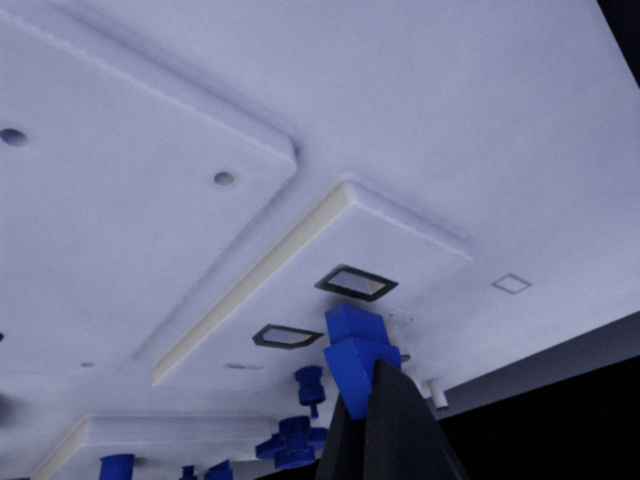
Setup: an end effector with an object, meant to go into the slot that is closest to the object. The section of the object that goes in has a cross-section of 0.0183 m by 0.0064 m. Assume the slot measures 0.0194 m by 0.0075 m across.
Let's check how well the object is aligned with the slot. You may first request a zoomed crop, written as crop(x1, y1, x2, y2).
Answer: crop(240, 250, 400, 410)
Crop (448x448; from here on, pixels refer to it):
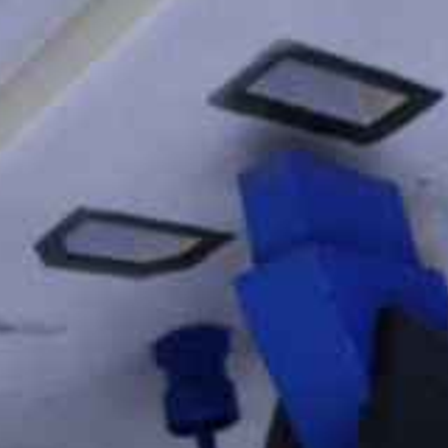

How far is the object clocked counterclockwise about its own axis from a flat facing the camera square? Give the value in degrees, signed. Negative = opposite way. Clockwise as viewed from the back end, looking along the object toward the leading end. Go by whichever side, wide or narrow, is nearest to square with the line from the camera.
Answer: 34

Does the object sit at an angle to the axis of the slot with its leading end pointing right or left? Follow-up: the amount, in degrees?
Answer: 1° right

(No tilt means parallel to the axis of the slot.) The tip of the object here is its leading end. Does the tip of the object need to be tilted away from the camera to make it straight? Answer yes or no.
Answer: yes

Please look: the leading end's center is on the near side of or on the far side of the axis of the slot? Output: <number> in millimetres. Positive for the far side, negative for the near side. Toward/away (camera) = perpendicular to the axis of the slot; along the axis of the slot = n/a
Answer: 1.6

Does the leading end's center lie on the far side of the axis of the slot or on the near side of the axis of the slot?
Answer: Far side

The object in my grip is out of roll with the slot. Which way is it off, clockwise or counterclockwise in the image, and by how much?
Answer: Clockwise, by 7°.

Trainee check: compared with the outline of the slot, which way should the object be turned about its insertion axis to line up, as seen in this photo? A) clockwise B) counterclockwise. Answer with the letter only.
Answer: B

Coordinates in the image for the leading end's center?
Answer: (320, 179)

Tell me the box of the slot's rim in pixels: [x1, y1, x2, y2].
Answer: [236, 56, 419, 133]

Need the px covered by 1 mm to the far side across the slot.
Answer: 4.8

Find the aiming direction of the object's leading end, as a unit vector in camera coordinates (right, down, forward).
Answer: [-0.17, -0.81, 0.56]

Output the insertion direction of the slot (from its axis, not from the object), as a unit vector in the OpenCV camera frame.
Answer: [-0.17, -0.78, 0.60]

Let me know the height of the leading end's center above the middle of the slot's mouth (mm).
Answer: 7.7

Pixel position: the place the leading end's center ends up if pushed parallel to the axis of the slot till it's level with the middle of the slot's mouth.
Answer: (303, 112)

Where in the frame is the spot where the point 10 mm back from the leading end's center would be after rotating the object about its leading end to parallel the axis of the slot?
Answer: (345, 276)

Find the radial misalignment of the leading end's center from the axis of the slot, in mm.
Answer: 3.5
